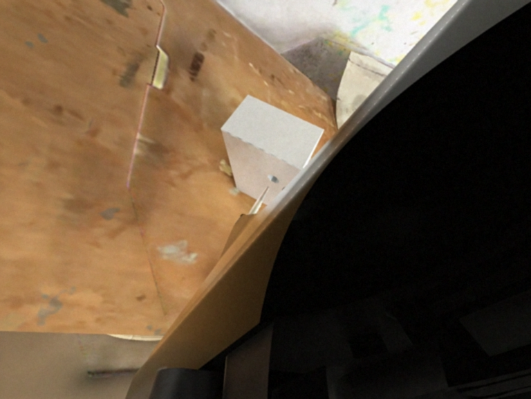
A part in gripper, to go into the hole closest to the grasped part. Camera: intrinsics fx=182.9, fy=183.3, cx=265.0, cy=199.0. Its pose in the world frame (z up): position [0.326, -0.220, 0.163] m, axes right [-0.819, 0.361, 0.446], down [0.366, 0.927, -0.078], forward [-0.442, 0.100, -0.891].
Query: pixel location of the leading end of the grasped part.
(268, 186)

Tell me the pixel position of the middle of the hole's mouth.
(273, 179)

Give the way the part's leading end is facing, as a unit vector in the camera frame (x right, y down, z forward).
[0.47, -0.81, 0.36]

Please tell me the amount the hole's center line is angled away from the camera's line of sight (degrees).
65°

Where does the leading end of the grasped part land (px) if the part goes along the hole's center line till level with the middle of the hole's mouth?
(273, 178)

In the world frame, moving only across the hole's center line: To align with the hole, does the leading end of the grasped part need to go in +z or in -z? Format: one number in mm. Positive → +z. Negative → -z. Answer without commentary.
-1.4

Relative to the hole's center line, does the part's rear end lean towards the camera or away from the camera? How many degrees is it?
Towards, 3°

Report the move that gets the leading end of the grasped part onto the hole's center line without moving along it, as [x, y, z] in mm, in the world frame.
[-0.4, 0.6, -1.4]

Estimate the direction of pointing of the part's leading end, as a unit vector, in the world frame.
[-0.84, -0.54, -0.04]

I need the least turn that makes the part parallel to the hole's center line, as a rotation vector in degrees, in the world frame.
[-1, 2, 1]
